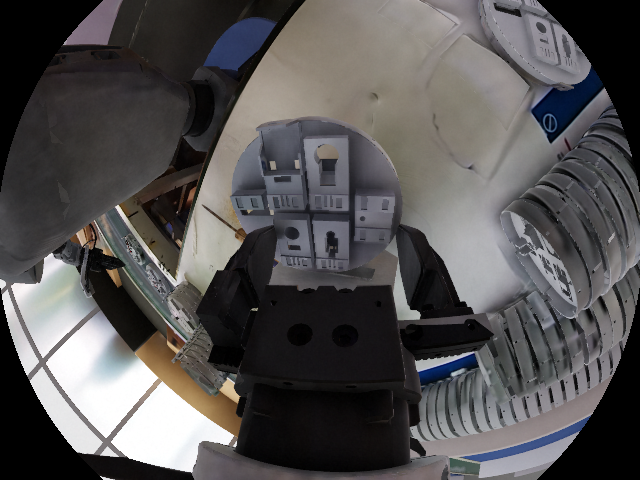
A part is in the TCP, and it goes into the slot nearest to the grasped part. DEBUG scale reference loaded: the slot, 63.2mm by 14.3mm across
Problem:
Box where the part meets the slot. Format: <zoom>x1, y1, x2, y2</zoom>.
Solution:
<zoom>180, 70, 420, 310</zoom>
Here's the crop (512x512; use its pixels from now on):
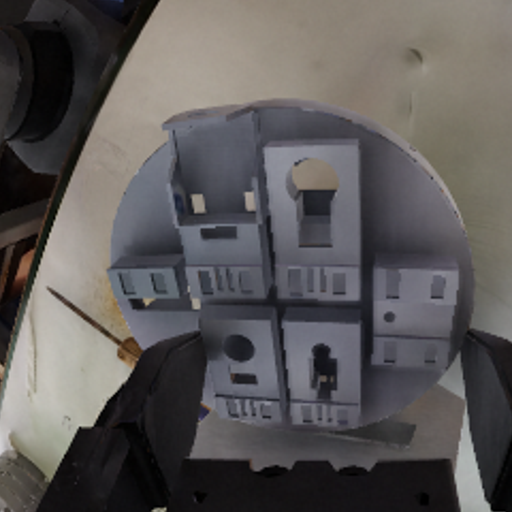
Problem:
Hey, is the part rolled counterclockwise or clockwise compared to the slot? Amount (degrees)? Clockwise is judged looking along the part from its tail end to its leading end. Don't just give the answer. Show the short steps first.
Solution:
Across its leading end, its midline runs from [264, 417] to [332, 422]
Matched to the slot, that would run from [266, 413] to [331, 427]
So it's rolled about 11° counterclockwise
So: 11 degrees counterclockwise
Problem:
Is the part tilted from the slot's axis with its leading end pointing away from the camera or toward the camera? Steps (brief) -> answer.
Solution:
If it were straight, the part would be seen about 55° from end-on
It's seen about 45° from end-on
Its tail end leans 55 - 45 = 10° toward the camera, so its leading end points away from the camera
So: Away
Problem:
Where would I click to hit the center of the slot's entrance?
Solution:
[327, 423]
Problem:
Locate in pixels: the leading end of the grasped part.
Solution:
[298, 420]
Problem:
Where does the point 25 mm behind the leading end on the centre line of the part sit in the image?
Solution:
[293, 365]
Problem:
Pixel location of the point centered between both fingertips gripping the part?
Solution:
[333, 333]
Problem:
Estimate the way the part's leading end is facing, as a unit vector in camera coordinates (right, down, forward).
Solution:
[0.07, 0.79, 0.62]
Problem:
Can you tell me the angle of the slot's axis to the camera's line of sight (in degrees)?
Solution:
54
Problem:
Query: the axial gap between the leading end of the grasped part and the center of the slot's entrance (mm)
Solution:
4.2
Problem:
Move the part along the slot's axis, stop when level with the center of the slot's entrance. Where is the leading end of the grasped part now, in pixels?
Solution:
[299, 429]
